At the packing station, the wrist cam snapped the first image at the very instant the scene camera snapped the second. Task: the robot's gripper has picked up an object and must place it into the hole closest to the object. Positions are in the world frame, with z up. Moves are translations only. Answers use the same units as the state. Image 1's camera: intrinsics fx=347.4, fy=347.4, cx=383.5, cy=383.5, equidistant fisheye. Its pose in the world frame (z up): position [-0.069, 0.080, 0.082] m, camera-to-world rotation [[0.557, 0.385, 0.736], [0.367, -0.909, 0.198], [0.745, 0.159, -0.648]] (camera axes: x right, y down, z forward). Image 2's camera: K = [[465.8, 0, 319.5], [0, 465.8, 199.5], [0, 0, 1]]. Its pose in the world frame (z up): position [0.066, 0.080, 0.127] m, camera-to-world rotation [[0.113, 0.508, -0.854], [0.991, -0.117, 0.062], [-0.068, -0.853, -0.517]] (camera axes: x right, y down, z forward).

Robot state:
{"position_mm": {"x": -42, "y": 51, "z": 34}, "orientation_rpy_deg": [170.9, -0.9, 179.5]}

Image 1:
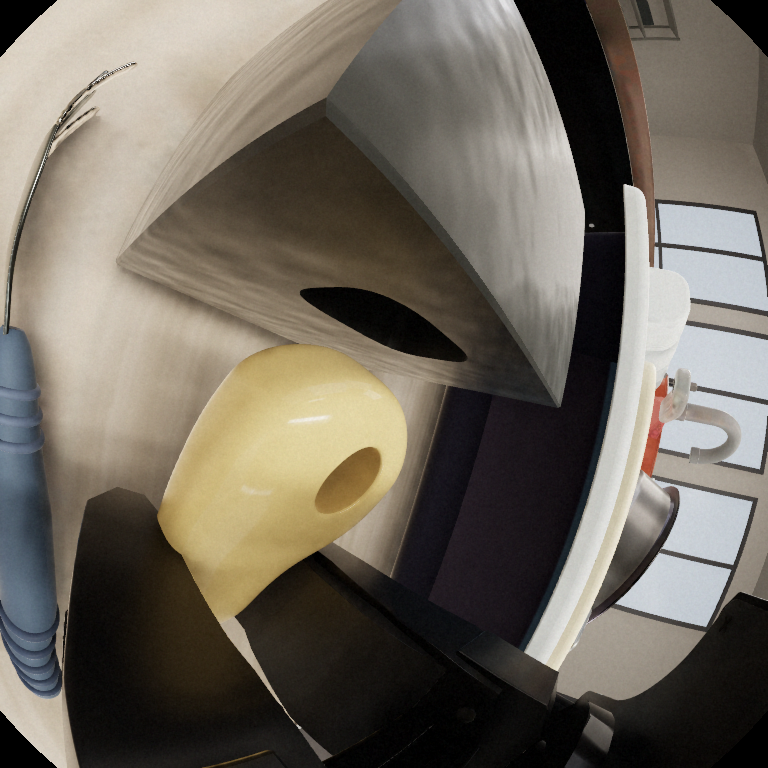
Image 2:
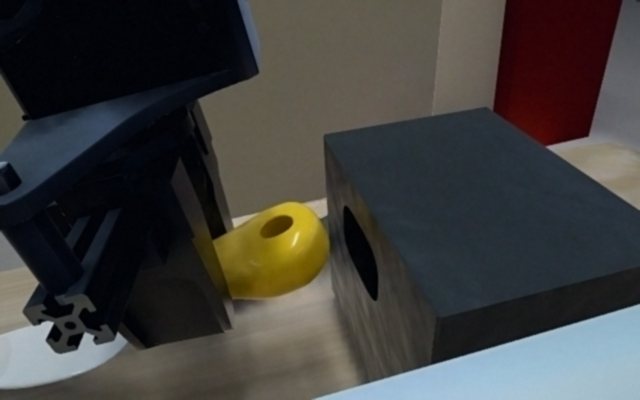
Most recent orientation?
[170.9, -0.9, 179.5]
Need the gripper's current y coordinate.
51 mm
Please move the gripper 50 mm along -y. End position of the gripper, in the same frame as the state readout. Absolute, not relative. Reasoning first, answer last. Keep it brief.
Now at {"x": -42, "y": 51, "z": 34}
Move by {"x": 0, "y": -50, "z": 0}
x: -42 + 0 = -42
y: 51 - 50 = 1
z: 34 + 0 = 34
So: {"x": -42, "y": 1, "z": 34}
